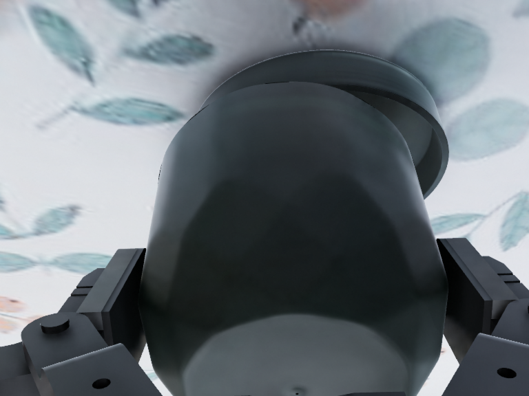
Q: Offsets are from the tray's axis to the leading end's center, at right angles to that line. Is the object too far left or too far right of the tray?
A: left

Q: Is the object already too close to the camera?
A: Yes

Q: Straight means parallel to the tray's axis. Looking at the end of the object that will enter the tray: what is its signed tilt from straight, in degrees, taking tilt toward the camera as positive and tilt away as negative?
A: -21°

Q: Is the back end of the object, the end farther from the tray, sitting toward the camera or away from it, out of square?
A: Toward the camera
